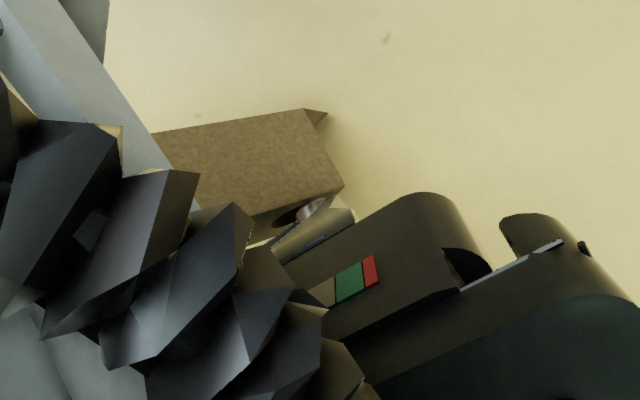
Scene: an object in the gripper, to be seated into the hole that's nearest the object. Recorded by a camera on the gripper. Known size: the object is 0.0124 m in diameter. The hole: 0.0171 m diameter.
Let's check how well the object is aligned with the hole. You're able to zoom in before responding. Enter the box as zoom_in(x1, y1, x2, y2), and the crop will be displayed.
zoom_in(240, 110, 390, 260)
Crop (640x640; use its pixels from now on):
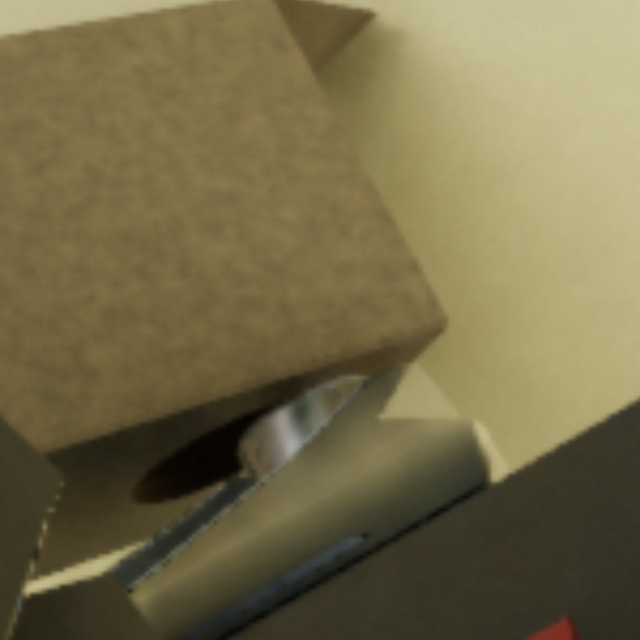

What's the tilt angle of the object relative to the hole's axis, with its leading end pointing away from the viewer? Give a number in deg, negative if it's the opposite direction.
+2

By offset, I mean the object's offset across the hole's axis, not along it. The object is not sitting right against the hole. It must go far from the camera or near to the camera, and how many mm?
Far from the camera, by 3.2 mm.
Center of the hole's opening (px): (228, 451)
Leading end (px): (306, 413)
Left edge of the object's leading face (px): (235, 449)
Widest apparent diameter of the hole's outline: 216 px
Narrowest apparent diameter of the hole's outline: 51 px
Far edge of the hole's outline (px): (242, 472)
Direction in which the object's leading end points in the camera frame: [-0.44, -0.85, 0.27]
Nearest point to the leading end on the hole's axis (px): (233, 461)
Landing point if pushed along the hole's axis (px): (301, 403)
